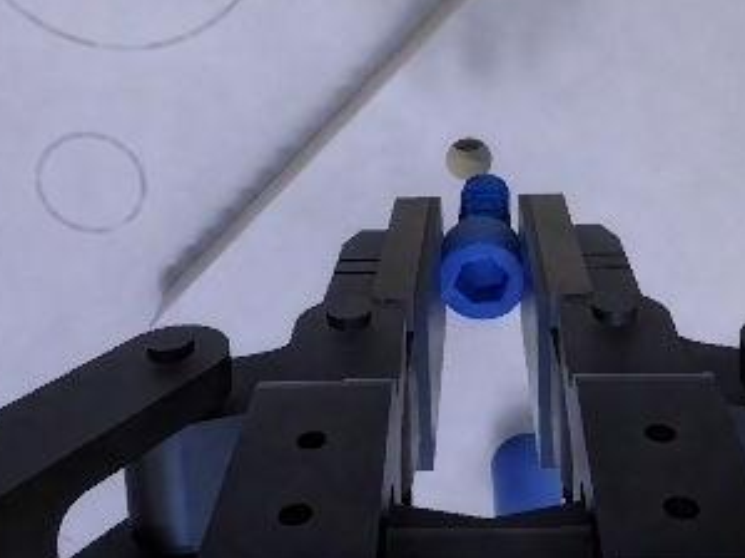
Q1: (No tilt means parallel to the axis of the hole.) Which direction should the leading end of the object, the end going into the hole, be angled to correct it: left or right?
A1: left
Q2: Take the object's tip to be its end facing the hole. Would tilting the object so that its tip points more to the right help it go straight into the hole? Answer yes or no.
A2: no
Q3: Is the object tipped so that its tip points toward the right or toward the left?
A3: Its tip points toward the right.
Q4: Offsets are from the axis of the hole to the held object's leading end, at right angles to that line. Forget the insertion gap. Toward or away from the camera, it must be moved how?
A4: Away from the camera
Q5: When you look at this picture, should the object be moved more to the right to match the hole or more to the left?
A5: left
